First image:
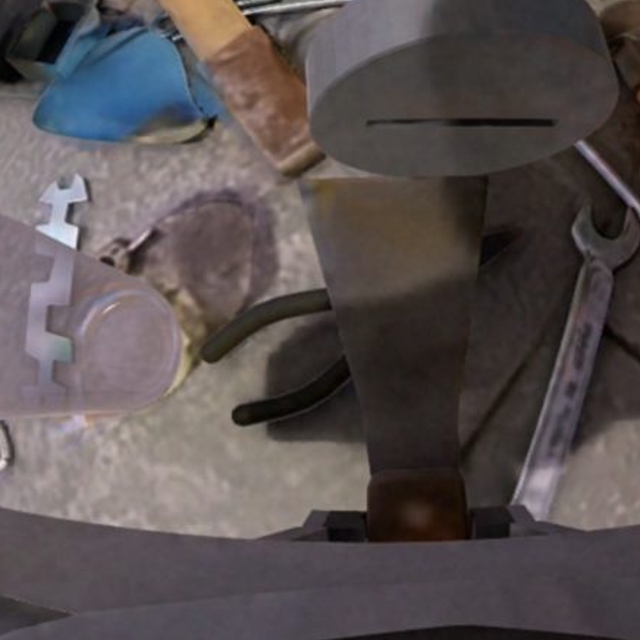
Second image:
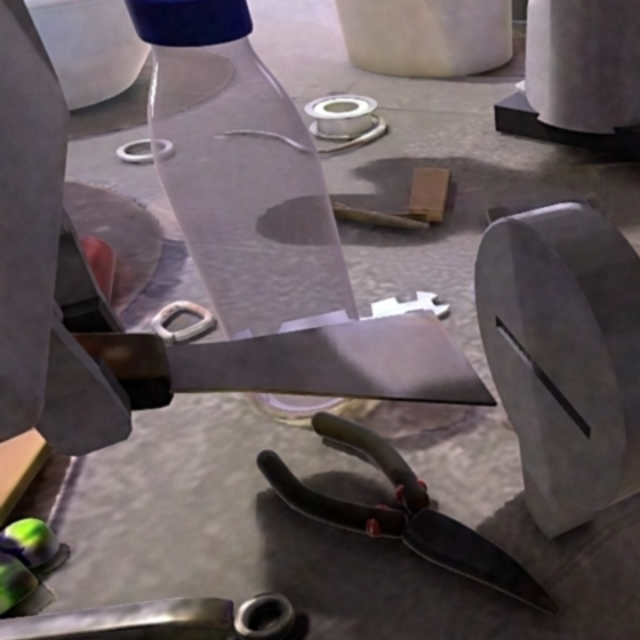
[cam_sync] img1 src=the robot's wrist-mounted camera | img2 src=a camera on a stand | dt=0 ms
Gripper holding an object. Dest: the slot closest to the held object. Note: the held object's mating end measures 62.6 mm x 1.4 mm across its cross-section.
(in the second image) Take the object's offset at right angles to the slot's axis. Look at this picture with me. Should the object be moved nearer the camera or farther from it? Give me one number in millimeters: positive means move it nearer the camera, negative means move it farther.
+21.4 mm

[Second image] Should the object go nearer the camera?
Yes

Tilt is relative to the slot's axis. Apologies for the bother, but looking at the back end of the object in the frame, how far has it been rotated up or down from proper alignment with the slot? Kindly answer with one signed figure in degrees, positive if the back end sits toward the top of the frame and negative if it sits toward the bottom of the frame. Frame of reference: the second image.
+13°

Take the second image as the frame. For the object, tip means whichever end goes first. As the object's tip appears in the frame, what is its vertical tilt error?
Tip tilted down

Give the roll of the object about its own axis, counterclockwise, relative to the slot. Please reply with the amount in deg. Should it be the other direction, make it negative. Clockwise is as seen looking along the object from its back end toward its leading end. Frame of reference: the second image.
3

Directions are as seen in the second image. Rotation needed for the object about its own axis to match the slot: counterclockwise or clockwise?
clockwise

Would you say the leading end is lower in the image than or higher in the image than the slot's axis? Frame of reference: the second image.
higher

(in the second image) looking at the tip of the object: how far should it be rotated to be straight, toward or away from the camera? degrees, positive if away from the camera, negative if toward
-8°

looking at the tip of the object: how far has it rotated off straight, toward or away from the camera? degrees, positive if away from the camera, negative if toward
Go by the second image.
+8°

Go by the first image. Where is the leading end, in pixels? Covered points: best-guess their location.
(393, 177)

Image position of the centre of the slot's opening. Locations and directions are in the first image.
(466, 122)

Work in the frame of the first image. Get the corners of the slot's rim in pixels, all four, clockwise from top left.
(367, 120), (560, 119), (554, 126), (365, 128)

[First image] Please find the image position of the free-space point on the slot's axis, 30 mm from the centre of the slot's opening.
(479, 206)

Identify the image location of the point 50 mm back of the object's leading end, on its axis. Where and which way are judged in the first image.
(405, 320)

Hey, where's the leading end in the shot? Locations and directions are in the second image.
(462, 354)

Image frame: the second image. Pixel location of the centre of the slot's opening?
(539, 373)

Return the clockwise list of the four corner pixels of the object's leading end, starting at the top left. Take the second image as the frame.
(432, 309), (498, 403), (497, 406), (431, 312)

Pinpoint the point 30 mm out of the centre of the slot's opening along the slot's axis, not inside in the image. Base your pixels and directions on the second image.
(460, 401)

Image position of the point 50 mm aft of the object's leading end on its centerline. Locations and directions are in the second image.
(320, 361)

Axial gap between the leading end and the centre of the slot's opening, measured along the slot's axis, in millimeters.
17.5 mm

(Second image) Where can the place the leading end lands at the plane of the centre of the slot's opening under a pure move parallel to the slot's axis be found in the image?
(505, 340)

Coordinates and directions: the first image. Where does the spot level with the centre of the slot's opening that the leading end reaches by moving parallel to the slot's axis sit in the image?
(388, 129)
